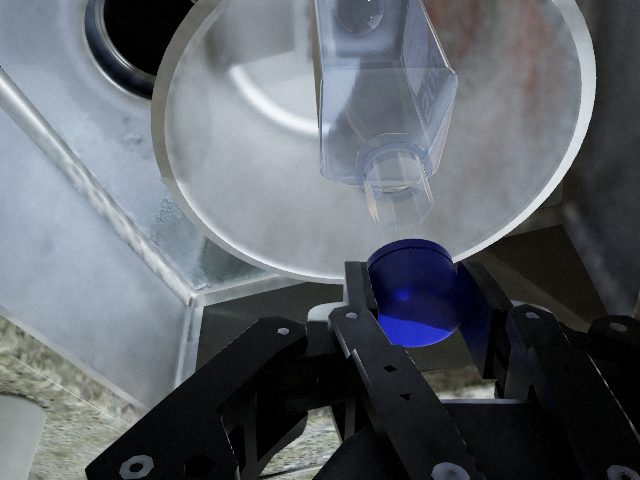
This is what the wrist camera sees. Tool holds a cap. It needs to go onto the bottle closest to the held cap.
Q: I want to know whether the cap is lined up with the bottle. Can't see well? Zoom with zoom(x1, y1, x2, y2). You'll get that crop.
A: zoom(320, 110, 580, 370)
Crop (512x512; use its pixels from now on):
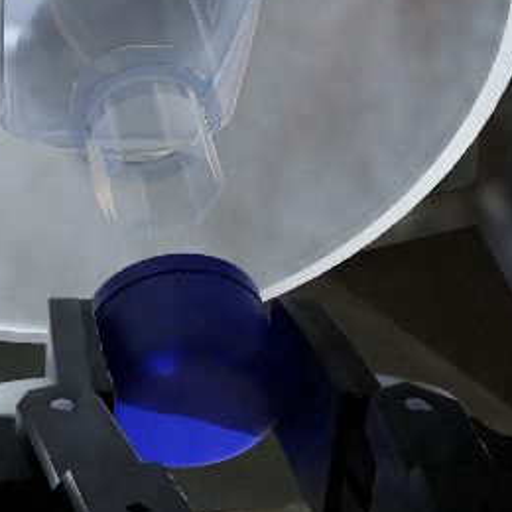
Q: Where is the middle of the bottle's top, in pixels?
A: [161, 192]
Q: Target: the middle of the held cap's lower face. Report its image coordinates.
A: [172, 320]
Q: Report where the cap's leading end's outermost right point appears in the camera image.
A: [262, 302]
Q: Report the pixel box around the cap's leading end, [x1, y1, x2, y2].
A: [84, 253, 262, 379]
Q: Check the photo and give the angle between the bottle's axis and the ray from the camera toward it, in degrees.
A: 46 degrees
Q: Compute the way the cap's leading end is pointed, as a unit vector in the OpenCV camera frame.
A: [-0.01, -0.66, 0.76]
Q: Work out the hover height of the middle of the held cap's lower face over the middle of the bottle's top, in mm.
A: 32.1 mm
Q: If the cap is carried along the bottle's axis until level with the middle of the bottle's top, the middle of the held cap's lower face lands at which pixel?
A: [146, 193]
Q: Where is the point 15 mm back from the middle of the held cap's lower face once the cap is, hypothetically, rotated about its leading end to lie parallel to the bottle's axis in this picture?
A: [187, 390]
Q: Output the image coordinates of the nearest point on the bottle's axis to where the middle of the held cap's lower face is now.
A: [189, 318]
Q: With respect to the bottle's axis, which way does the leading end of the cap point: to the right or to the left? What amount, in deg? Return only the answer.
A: 0 degrees
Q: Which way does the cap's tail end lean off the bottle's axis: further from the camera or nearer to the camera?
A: nearer
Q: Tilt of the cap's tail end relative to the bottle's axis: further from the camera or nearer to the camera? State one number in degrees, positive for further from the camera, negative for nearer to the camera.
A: -7
